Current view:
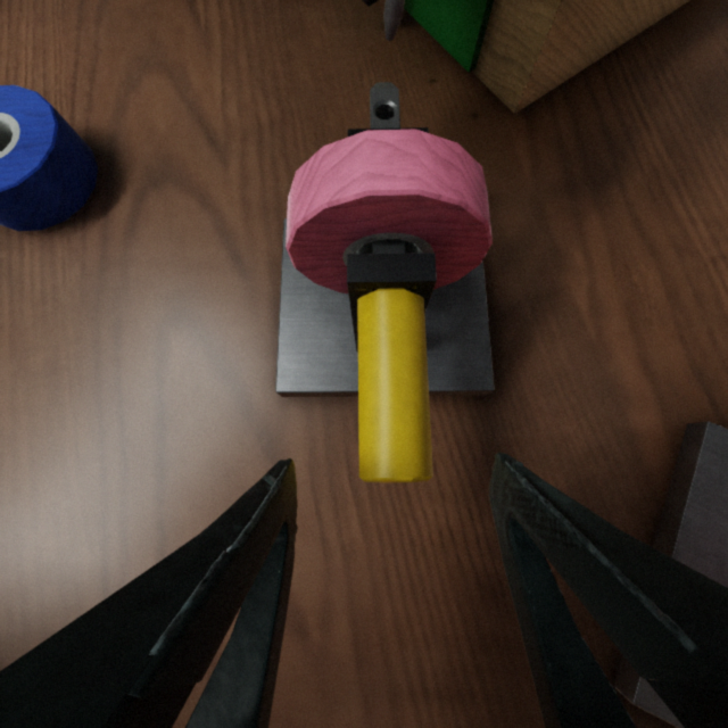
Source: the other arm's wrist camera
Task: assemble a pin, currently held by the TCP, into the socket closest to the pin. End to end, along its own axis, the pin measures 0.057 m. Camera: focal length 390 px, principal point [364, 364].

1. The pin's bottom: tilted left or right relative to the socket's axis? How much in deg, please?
Left, 7 degrees
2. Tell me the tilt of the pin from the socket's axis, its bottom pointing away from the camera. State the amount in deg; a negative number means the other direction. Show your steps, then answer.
If it were straight, the pin would be seen about 53° from end-on
It's seen about 64° from end-on
Its upper end leans 64 - 53 = 11° away from the camera, so its bottom points towards the camera
So: -11
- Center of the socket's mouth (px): [385, 109]
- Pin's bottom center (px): [389, 39]
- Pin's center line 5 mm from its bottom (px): [392, 20]
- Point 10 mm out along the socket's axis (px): [386, 85]
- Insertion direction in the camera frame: [0.02, 0.24, 0.97]
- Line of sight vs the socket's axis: 47 degrees
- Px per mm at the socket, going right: 2.7
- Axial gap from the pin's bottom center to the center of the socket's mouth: 25.4 mm
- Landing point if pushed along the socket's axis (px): [386, 109]
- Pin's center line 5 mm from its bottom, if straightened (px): [390, 21]
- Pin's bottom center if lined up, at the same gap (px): [387, 39]
